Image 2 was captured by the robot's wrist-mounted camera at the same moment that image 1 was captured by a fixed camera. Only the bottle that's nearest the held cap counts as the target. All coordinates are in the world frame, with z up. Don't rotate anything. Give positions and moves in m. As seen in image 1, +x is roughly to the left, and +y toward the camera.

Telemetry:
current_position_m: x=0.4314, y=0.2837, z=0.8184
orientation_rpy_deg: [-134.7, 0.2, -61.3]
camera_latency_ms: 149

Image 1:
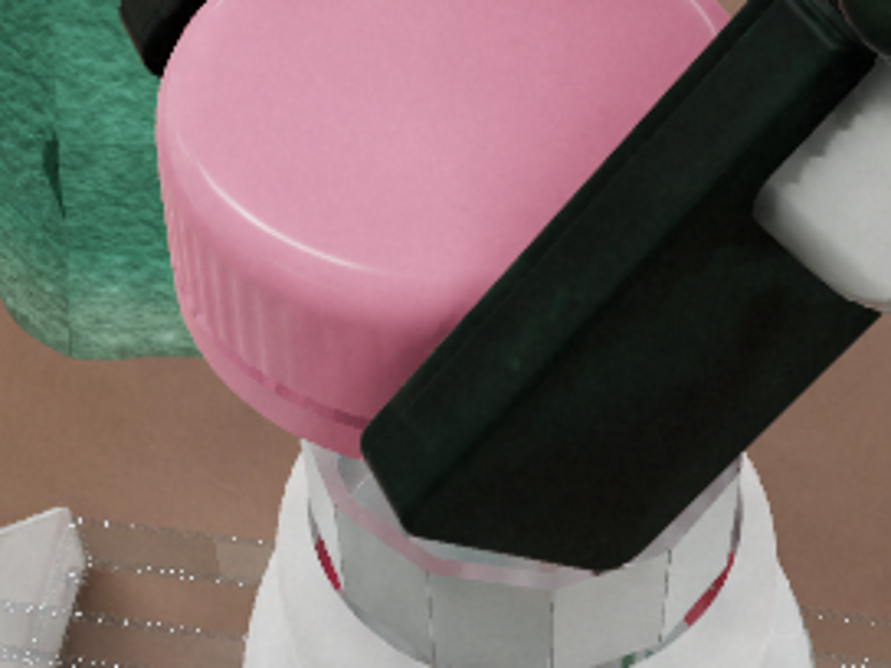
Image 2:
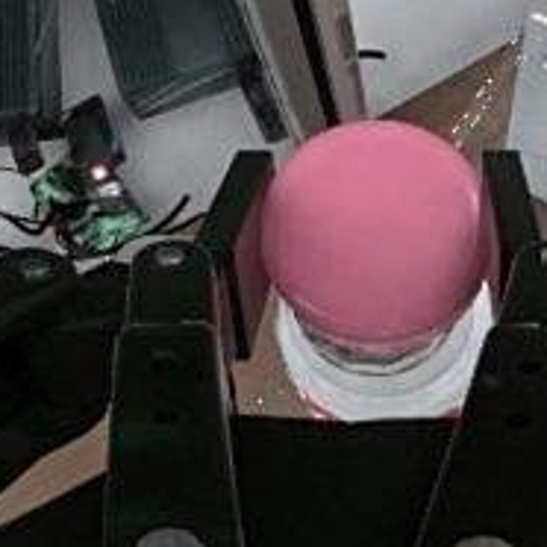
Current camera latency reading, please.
149 ms
